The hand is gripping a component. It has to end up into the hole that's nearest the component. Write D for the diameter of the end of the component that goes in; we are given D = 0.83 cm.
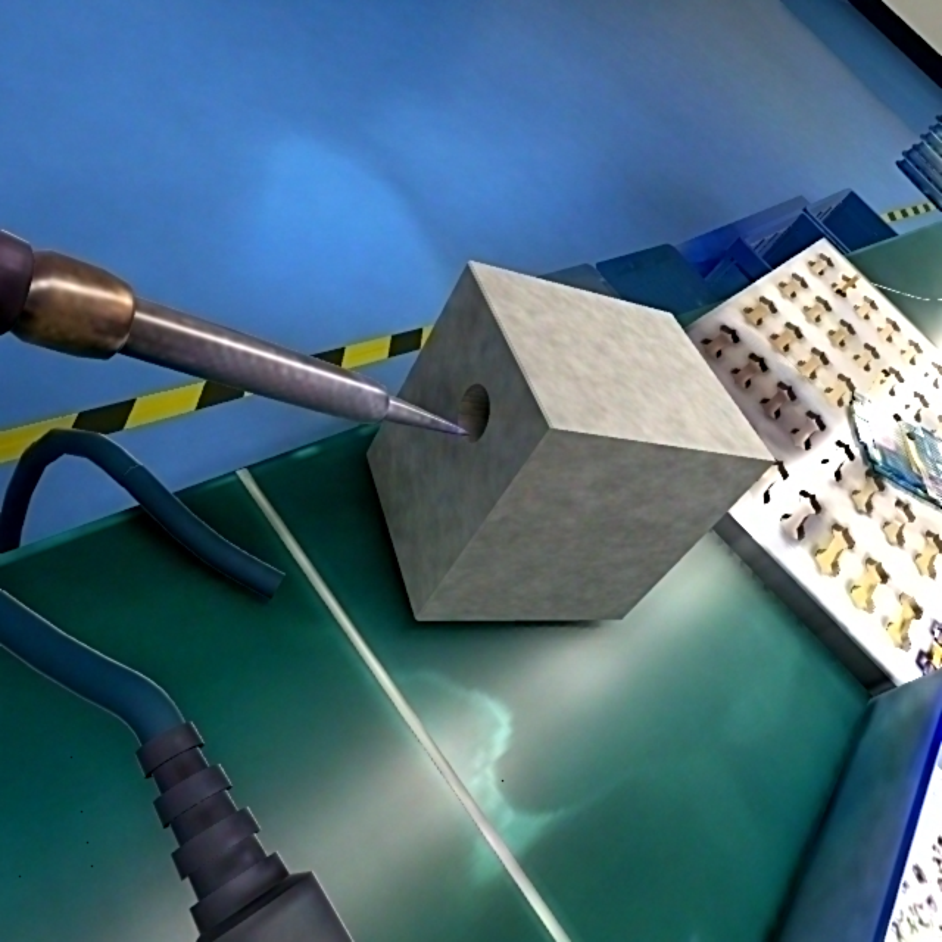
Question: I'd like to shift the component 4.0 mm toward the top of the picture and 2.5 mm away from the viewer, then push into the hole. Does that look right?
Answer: No. Tilt the component's back end 7.8° toward the bottom of the picture and 9.8° away from the viewer, pivoting on its leading end. Then make that move, and slide it straight in.
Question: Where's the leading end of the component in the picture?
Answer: (468,434)
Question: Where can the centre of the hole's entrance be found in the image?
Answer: (473,413)
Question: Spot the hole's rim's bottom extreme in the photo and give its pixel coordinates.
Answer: (469,443)
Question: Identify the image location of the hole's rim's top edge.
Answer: (477,383)
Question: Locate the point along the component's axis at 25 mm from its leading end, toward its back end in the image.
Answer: (362,399)
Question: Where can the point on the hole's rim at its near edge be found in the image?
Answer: (489,415)
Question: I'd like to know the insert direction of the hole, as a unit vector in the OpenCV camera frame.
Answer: [0.85, 0.09, 0.52]
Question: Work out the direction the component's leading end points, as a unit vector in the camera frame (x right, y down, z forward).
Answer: [0.72, 0.20, 0.66]
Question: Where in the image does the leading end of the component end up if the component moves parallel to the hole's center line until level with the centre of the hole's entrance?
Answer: (477,435)
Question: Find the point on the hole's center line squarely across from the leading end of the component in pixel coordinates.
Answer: (465,412)
